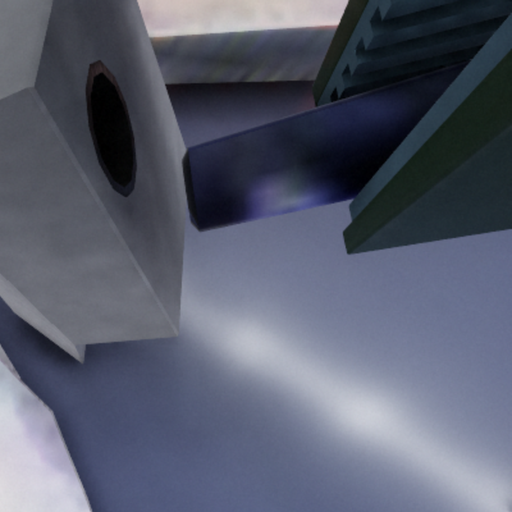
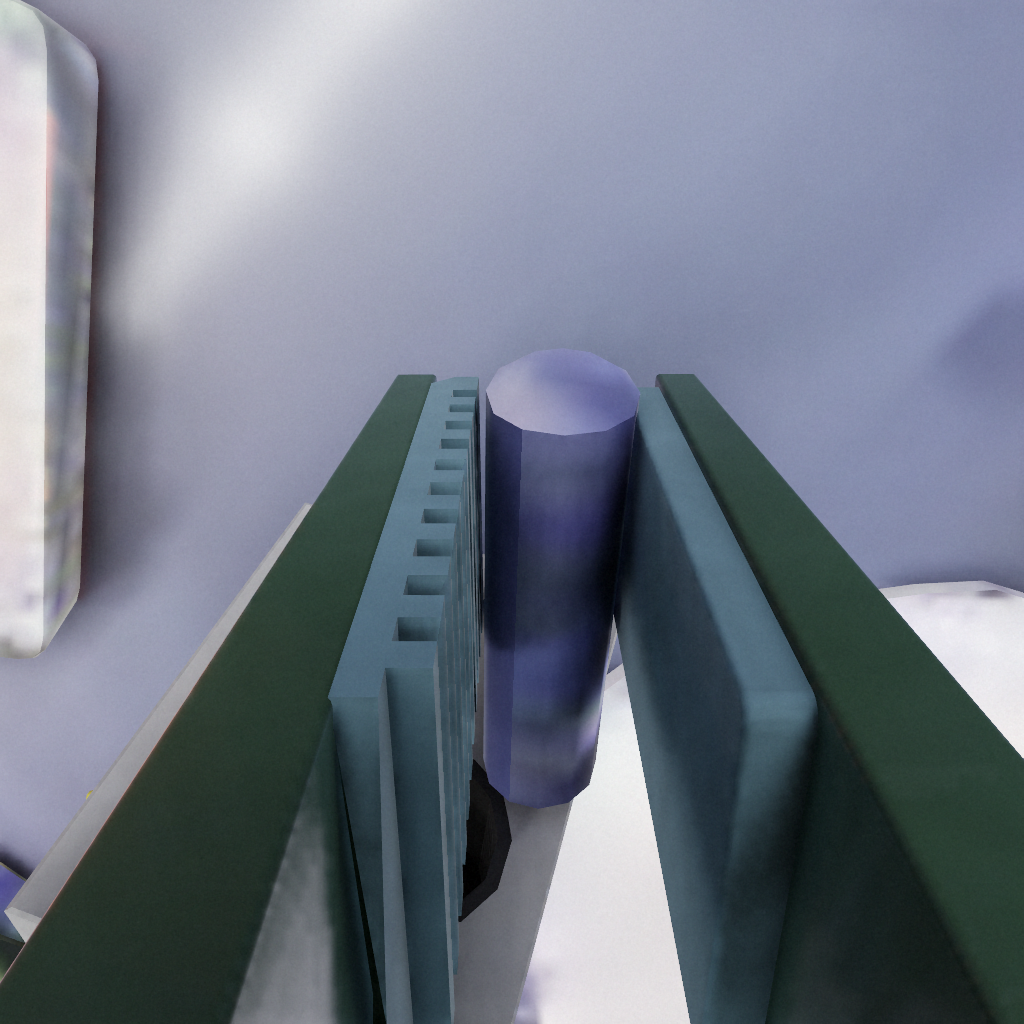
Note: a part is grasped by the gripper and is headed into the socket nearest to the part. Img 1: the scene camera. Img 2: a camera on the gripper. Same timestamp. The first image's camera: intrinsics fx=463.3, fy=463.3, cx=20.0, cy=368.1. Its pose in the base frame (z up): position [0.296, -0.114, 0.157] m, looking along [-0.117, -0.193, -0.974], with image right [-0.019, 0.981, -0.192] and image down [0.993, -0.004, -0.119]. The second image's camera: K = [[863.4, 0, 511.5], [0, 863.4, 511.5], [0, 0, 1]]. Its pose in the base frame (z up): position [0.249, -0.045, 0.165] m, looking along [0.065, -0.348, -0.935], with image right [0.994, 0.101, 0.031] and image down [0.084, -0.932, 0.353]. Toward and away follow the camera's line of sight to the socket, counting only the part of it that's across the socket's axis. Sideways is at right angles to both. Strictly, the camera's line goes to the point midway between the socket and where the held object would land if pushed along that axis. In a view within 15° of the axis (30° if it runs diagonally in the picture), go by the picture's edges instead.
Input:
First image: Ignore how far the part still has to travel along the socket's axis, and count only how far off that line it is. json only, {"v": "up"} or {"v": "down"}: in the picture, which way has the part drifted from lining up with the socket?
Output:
{"v": "down"}

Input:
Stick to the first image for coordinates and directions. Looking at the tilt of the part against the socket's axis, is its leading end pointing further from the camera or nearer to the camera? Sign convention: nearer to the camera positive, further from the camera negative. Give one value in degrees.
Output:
10

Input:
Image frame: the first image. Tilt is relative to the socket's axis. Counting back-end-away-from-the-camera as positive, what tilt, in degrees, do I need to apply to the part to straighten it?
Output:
-10 degrees
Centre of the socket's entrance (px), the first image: (114, 132)
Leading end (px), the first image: (186, 192)
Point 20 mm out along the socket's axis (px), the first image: (249, 86)
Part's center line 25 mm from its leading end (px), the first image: (386, 141)
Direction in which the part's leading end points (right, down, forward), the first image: [-0.91, 0.12, 0.40]
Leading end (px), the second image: (539, 765)
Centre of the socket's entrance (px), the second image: (424, 831)
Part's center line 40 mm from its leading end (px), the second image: (555, 444)
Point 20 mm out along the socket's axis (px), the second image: (432, 732)
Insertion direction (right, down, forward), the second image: [-0.11, 0.73, 0.67]
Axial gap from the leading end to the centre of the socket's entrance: 10.5 mm
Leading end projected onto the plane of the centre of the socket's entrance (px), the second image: (527, 813)
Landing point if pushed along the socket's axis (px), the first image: (121, 208)
